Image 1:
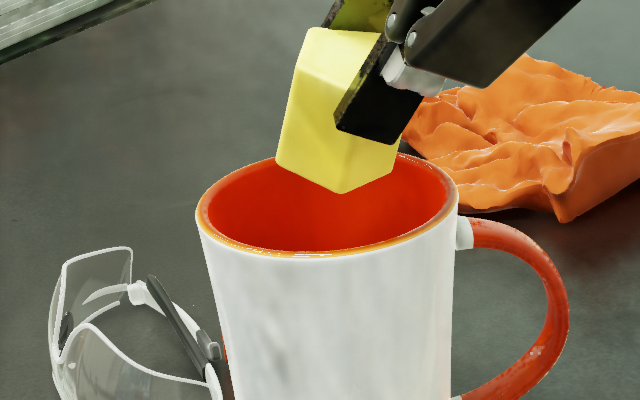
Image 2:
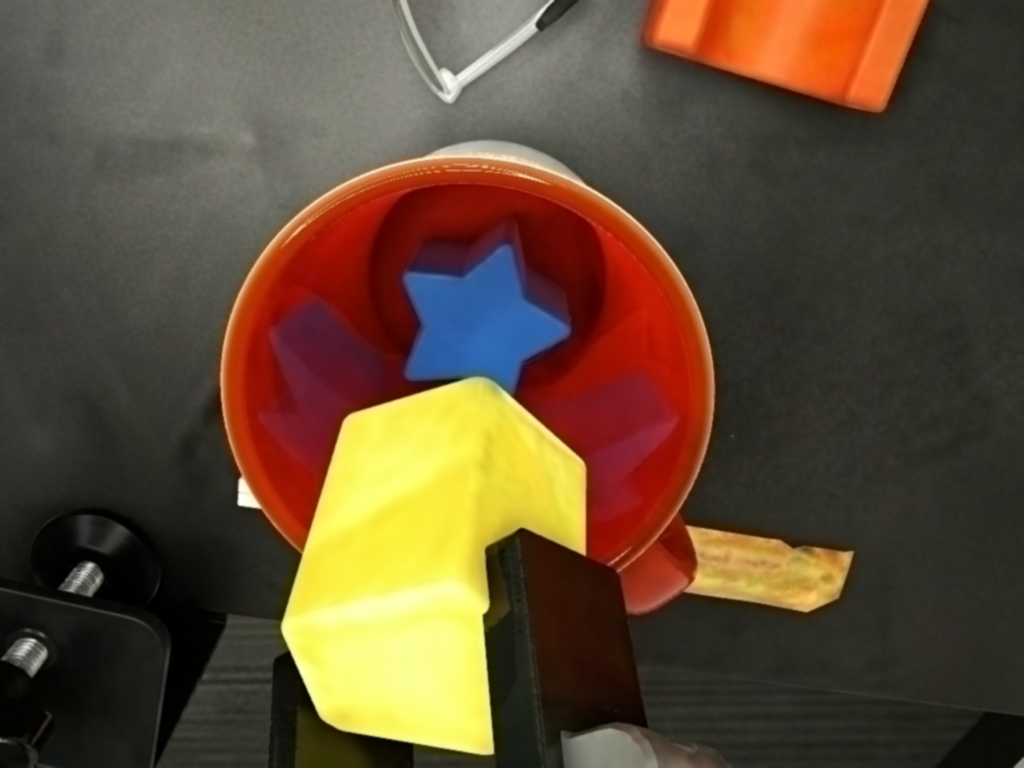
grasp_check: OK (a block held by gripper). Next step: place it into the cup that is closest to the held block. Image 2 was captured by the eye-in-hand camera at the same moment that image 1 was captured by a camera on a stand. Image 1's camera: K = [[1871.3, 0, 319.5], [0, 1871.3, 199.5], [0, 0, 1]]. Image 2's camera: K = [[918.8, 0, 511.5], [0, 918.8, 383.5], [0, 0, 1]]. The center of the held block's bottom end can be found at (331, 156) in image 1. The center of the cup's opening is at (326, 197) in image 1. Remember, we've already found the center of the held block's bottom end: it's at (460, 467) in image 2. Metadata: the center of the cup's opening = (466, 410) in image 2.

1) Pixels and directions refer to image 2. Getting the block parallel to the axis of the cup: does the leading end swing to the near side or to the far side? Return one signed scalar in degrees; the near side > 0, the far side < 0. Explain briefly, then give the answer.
If it were straight, the block would be seen about 26° from end-on
It's seen about 46° from end-on
Its rear end leans 46 - 26 = 20° to the far side, so its leading end points to the near side
=> -20
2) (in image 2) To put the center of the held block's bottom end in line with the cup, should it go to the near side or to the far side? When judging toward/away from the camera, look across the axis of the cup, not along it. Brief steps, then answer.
Image 2: leading end at (460, 467), cup at (466, 410)
Image 1: leading end at (331, 156), cup at (326, 197)
Let g be the gap along the axis, d the offset away from image 2's camera, and s the offset to the right in image 2
s ≈ 0.4 mm
In image 2 it looks 9.5 mm out along the axis: 0.38 g + 0.92 d = 9.5
In image 1 it looks 13.7 mm out along the axis: 0.91 g - 0.28 d + 0.3 s = 13.7
Solving: g = 16.1 mm, d = 3.7 mm
=> near side
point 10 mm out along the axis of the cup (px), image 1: (323, 170)
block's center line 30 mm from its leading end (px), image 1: (348, 83)
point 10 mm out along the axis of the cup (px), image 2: (462, 432)
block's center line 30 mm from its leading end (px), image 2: (437, 619)
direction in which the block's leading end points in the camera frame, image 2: [0.07, -0.65, 0.76]
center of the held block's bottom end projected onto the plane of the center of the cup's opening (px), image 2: (465, 429)
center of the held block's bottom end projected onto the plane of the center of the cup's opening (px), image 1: (335, 199)
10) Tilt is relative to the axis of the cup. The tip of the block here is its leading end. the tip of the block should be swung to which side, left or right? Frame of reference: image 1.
right
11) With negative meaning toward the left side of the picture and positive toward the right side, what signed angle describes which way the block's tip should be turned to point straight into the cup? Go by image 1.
+15°
